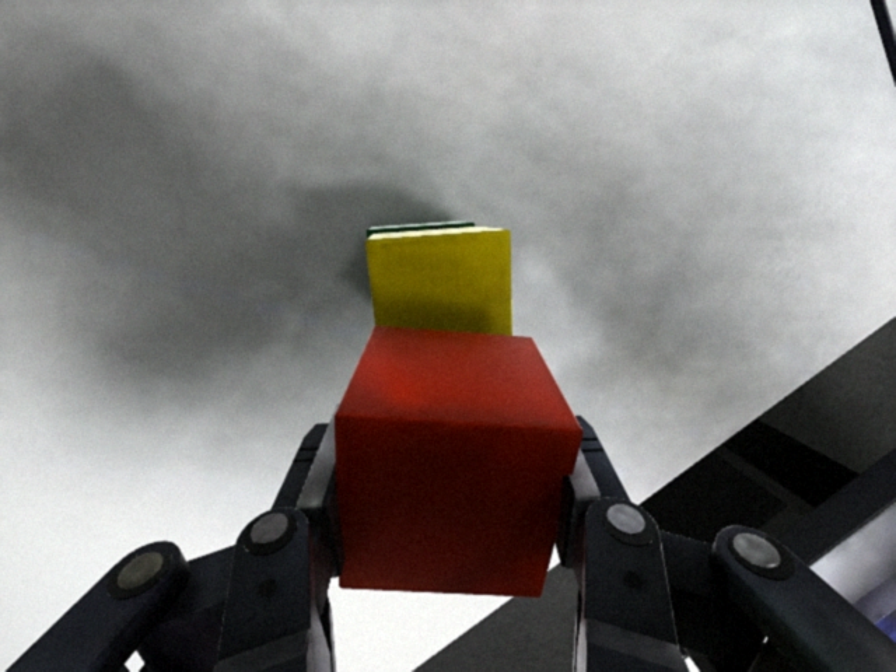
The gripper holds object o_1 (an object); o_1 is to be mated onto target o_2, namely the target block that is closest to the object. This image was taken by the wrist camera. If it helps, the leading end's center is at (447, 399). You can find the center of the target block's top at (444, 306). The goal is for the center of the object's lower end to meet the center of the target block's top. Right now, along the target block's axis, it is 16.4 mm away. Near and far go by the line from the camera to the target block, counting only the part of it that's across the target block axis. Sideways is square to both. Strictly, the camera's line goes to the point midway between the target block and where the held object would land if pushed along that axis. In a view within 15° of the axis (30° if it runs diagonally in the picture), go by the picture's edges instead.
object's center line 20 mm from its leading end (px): (448, 436)
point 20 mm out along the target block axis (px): (452, 320)
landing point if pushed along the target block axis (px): (441, 380)

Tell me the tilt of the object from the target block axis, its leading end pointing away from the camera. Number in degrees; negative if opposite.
-3

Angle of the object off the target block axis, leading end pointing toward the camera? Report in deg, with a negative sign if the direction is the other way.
3

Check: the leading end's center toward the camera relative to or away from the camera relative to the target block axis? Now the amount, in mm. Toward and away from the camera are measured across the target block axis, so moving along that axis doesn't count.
25.4 mm away

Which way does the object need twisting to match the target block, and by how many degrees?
Counterclockwise, 8°

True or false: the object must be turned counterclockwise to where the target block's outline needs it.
True

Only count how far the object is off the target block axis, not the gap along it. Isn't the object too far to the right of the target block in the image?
No

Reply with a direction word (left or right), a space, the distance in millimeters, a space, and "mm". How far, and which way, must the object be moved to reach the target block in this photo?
right 11.0 mm

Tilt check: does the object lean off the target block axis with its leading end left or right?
right

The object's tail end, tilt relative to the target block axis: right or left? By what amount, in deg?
9° left

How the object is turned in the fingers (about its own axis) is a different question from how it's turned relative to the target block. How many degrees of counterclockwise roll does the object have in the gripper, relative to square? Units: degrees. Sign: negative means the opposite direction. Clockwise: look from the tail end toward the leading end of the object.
-7

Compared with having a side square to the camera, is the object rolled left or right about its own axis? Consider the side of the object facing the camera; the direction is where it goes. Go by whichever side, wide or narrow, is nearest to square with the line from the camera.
right
